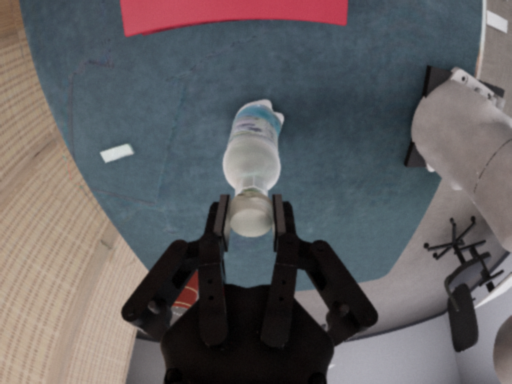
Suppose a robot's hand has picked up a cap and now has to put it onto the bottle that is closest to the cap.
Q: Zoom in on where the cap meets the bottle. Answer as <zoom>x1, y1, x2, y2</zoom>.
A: <zoom>210, 140, 310, 240</zoom>
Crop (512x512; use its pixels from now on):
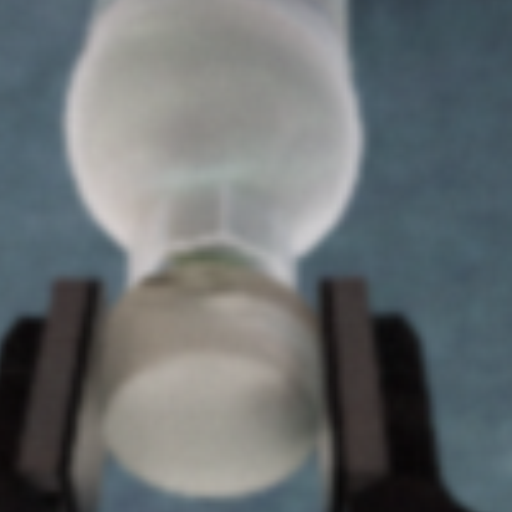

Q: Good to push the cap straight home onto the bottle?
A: Not yet. Shift the cap 1.9 mm to the far side. Then guide it straight on.
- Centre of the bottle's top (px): (213, 298)
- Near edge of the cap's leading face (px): (216, 262)
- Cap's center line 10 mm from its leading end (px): (210, 394)
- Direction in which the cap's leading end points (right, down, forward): [0.02, -0.66, 0.75]
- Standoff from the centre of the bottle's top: 11.8 mm
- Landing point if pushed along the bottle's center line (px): (215, 289)
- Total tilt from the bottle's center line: 1°
